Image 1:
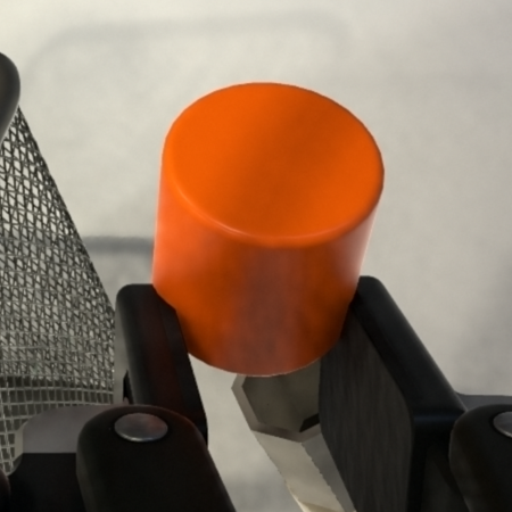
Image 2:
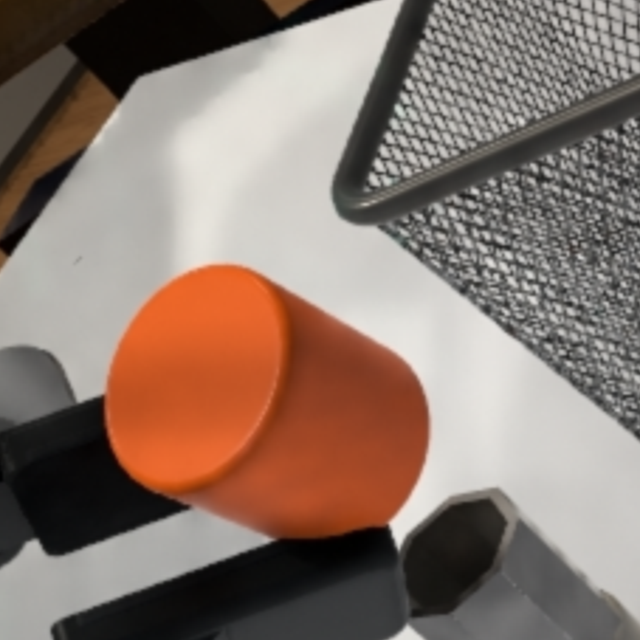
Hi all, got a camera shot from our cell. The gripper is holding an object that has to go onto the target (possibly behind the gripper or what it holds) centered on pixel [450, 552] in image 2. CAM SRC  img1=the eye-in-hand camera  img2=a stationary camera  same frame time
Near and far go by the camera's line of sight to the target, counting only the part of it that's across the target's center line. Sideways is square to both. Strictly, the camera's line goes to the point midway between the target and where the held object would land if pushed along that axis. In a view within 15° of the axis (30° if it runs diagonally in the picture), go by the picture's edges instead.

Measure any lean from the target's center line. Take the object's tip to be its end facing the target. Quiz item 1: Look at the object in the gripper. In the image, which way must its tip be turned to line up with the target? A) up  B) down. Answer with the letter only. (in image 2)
B

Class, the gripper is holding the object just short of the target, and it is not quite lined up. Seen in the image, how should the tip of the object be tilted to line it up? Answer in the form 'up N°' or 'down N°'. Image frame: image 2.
down 11°

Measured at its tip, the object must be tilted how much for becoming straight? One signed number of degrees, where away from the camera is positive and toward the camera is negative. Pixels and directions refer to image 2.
-23°

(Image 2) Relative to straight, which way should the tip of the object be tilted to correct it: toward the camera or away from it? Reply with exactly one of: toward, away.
toward

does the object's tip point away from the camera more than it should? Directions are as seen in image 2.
yes
